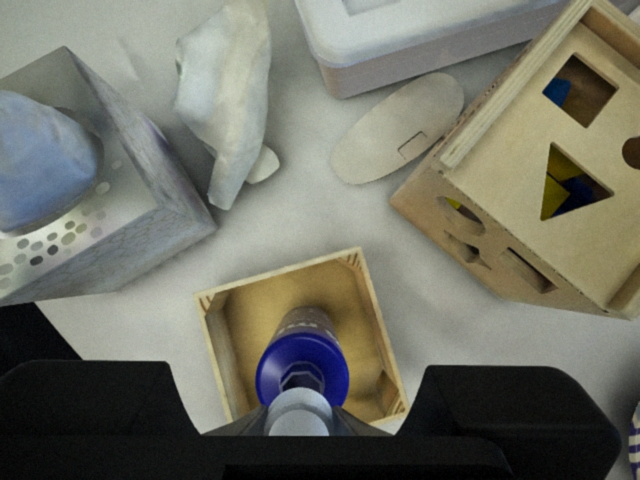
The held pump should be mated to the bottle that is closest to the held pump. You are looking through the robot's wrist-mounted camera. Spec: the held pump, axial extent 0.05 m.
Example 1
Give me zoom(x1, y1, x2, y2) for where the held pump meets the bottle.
zoom(220, 340, 360, 480)
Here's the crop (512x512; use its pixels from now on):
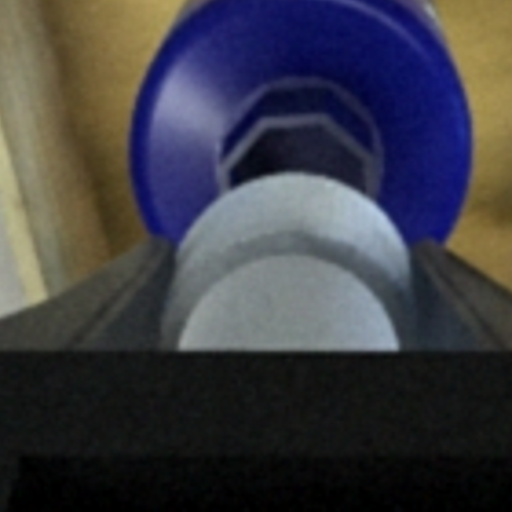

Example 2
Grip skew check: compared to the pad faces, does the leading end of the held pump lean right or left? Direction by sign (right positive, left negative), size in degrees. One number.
+1

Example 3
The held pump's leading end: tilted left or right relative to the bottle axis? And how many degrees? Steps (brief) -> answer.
Leading end at x=291, y=301
10 mm back along its center line: x=289, y=340
If it were straight, that would be at x=289, y=342
The difference has a component of 0.5 px right
At about 9.67 px/mm, that's 0.5 / 9.67 = 0.1 mm
Its back end leans asin(0.1 / 10) = 1° that way, so its leading end points left
=> 1 degree left

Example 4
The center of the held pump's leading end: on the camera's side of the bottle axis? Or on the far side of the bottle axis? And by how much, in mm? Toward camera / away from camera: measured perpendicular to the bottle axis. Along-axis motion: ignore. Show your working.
Leading end at x=291, y=301, bottle at x=297, y=195
Gap along the axis ≈ 28.0 mm
Pushed straight on, it lands at x=297, y=212
Its miss has a component of 16.6 px away from the camera
Scale that way ≈ 7.83 px/mm
Offset = 16.6 / 7.83 = 2.1 mm
=> 2.1 mm to the far side

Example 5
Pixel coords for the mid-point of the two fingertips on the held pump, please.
x=283, y=270

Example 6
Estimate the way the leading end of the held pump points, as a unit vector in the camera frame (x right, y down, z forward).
[-0.03, 0.08, 1.00]
